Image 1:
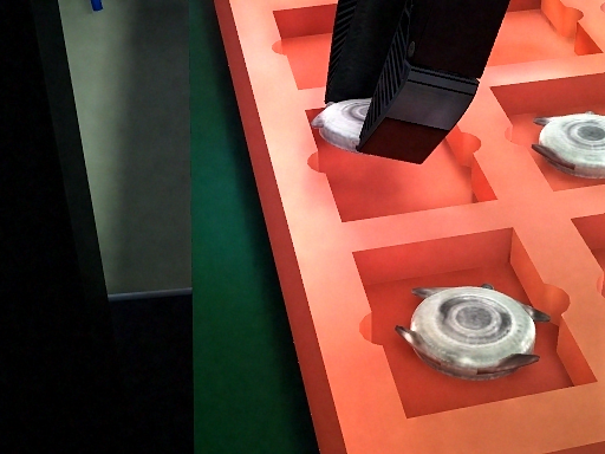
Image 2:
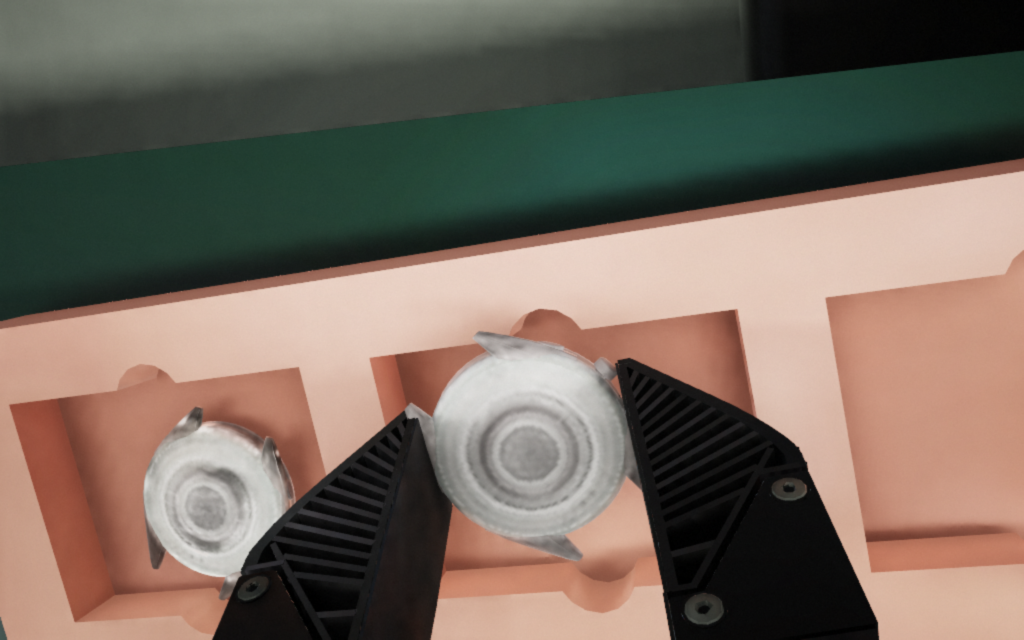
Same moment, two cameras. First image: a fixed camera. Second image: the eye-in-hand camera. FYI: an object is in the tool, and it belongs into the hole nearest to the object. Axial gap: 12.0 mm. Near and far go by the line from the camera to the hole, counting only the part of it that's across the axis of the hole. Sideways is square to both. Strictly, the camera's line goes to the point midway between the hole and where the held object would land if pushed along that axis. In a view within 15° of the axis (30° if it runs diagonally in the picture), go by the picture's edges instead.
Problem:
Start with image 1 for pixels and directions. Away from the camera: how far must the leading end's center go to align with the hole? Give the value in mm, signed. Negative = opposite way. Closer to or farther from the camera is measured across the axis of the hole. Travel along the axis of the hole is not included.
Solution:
8
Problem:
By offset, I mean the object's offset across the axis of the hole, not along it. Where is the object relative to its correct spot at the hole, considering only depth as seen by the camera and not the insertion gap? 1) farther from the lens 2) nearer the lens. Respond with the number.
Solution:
2
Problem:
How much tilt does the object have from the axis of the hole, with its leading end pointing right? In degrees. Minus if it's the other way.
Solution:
-5
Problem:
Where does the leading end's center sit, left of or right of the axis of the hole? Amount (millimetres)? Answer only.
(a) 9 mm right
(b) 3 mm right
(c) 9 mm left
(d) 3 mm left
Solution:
c
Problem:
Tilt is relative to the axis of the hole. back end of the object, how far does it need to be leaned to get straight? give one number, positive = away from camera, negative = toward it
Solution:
-9°
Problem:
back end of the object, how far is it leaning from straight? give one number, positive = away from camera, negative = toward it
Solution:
+9°
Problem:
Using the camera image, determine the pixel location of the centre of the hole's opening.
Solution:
[395, 153]
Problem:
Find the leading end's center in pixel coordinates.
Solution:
[372, 137]
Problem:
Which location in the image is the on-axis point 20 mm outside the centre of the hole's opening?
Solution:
[395, 110]
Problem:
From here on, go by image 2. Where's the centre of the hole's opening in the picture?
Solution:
[570, 463]
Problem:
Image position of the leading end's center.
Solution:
[531, 434]
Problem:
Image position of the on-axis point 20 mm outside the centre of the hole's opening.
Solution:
[557, 493]
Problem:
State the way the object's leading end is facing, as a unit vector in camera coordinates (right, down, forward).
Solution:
[0.06, -0.23, 0.97]
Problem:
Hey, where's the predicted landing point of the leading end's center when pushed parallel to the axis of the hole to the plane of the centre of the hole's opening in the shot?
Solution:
[540, 420]
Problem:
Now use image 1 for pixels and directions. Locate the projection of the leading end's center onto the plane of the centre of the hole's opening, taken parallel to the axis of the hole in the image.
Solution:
[372, 163]
